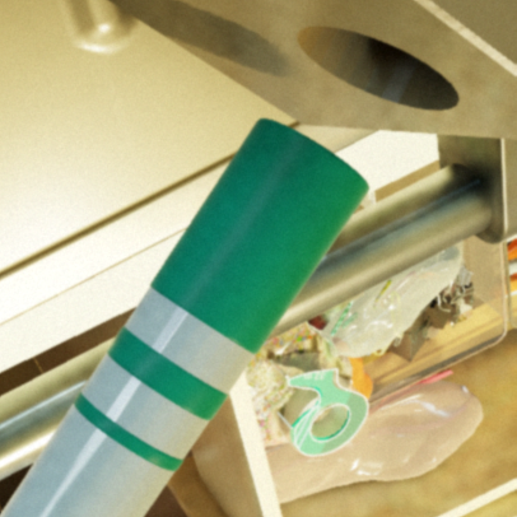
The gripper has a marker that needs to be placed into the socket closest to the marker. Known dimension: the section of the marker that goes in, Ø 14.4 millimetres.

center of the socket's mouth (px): (376, 69)
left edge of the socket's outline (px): (296, 35)
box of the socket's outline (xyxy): [297, 26, 458, 110]
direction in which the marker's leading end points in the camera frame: [0.54, -0.82, -0.19]
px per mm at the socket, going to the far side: 3.1
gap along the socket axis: 8 mm
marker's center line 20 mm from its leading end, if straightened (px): (231, 317)
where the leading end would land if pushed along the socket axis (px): (347, 87)
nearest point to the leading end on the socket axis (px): (340, 141)

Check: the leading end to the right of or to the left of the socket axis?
left

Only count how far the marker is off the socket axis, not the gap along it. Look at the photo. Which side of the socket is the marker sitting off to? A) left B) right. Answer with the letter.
A

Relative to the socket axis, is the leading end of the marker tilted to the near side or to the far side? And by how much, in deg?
2.9 degrees to the near side

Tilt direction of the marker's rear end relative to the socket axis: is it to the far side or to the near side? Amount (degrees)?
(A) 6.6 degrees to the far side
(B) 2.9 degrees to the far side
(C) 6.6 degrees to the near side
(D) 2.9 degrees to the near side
B

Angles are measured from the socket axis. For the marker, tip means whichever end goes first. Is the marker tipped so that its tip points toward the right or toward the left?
Its tip points toward the right.

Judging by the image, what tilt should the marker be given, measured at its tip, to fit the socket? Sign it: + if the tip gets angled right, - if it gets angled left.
-7.5°

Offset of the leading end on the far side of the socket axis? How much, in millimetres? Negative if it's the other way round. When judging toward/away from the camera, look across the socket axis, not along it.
10

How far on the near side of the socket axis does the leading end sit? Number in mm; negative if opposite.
-10
